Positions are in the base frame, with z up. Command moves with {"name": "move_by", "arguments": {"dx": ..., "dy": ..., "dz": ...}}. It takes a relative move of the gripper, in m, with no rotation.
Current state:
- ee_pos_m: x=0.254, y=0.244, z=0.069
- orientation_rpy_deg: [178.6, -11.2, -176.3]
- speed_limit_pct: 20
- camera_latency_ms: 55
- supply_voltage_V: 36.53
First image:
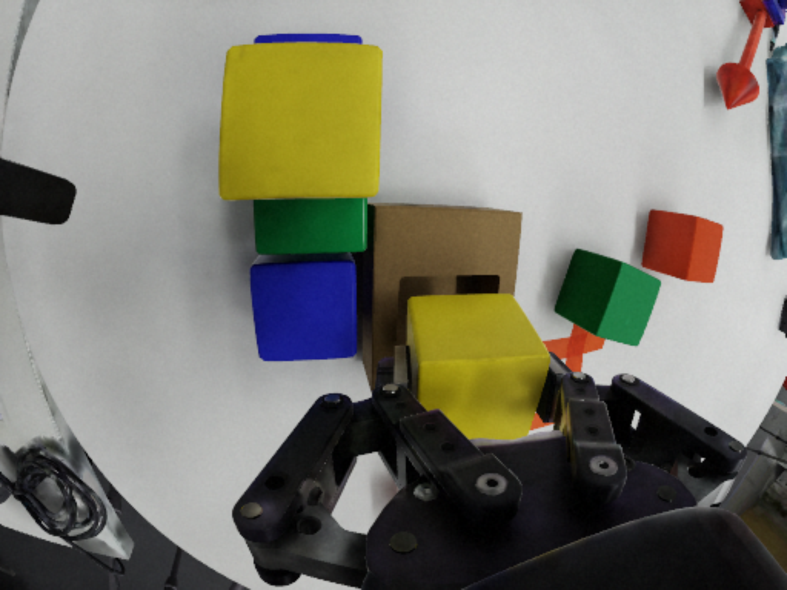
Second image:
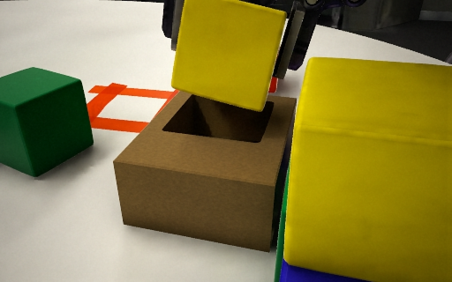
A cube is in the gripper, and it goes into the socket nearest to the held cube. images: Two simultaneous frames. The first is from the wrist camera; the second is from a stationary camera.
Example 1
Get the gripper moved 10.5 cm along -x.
{"name": "move_by", "arguments": {"dx": -0.105, "dy": 0.000, "dz": 0.000}}
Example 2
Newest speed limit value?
20%
